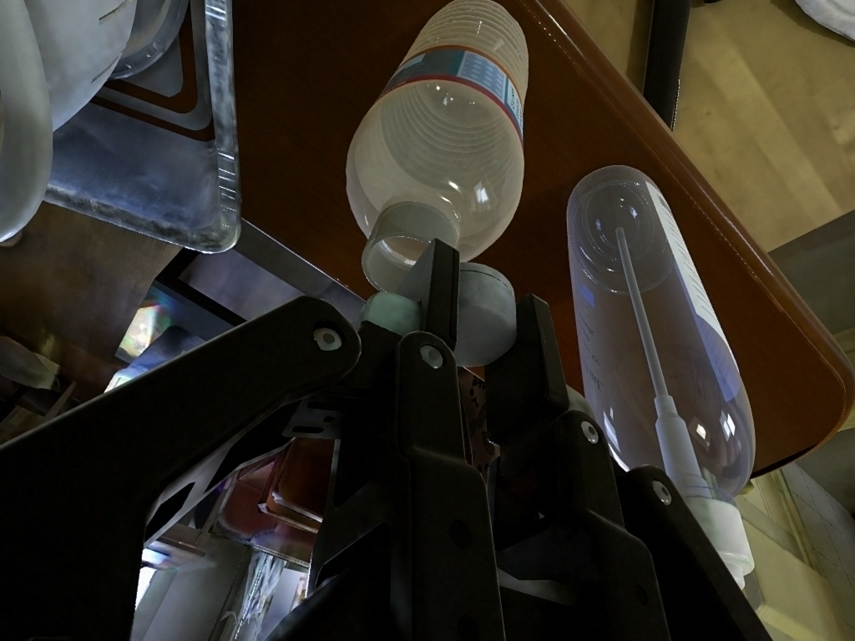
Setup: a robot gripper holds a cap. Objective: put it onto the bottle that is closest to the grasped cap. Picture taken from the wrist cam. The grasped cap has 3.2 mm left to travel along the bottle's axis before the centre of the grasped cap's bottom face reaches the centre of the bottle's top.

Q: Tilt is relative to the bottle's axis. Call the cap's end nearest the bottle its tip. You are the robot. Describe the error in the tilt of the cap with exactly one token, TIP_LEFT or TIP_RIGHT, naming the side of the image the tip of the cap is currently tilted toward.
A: TIP_LEFT
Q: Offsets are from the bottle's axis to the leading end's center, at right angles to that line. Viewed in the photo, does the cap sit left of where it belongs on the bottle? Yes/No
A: No
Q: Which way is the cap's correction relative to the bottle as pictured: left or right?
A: Left
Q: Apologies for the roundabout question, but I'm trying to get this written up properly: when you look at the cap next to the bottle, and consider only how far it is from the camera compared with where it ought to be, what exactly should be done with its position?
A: Move it closer to the camera
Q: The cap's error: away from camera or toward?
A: Away from the camera.
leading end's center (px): [466, 298]
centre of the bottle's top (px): [405, 270]
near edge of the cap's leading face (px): [478, 261]
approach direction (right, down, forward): [0.16, -0.71, 0.68]
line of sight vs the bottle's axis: 41°
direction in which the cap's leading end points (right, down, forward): [0.09, -0.72, 0.69]
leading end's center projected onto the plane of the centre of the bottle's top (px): [468, 290]
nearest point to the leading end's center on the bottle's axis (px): [403, 277]
